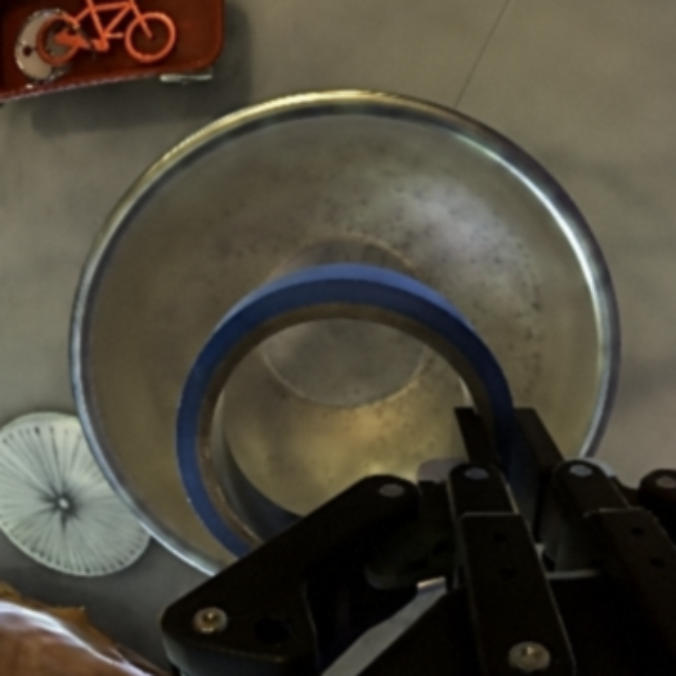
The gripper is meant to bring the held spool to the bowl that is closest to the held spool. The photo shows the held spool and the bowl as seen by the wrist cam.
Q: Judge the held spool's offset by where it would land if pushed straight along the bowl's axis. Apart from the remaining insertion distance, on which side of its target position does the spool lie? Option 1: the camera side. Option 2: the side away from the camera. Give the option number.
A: 1

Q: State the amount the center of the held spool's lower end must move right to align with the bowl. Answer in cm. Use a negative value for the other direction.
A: 0.17

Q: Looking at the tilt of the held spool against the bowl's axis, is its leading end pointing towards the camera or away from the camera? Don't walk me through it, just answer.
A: away
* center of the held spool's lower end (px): (344, 419)
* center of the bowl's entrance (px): (347, 391)
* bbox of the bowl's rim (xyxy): [81, 110, 608, 596]
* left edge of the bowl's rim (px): (87, 408)
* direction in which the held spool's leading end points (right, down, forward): [-0.05, -0.39, 0.92]
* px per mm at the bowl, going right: 3.0
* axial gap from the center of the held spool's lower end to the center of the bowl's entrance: 2.39 cm
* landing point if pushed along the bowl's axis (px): (342, 387)
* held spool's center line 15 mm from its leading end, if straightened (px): (345, 443)
